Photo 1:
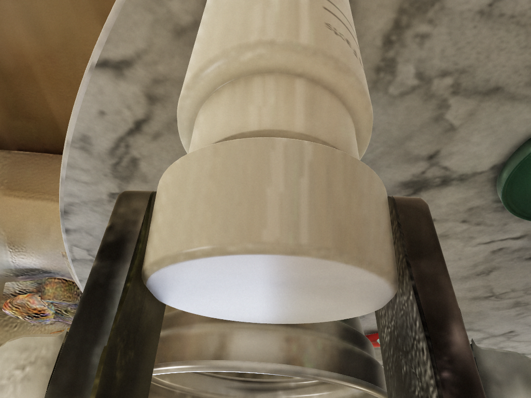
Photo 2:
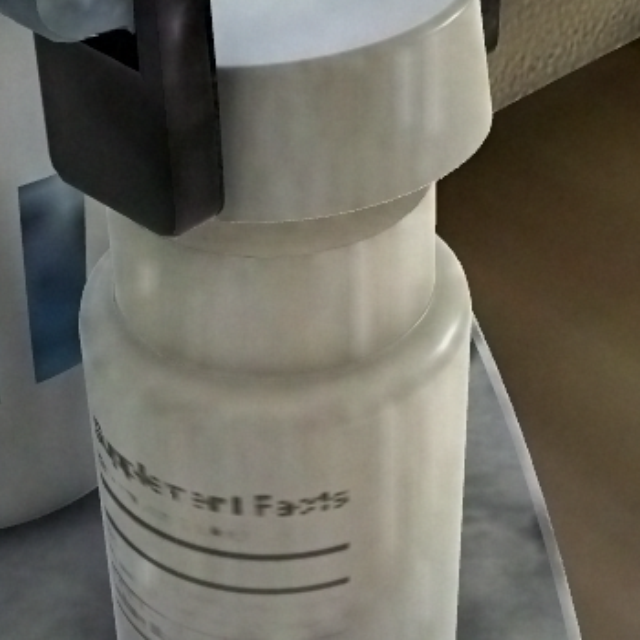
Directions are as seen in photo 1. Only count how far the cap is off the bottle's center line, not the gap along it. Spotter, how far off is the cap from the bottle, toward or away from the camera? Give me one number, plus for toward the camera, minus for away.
+5.7 mm
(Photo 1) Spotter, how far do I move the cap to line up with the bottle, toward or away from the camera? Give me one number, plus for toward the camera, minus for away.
-5.7 mm
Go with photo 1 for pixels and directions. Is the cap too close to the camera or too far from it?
Too close
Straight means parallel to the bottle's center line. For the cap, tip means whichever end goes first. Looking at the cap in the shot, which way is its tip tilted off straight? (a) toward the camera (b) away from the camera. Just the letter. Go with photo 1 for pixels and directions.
a
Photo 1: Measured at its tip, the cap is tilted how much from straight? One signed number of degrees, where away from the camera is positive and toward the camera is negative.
-10°
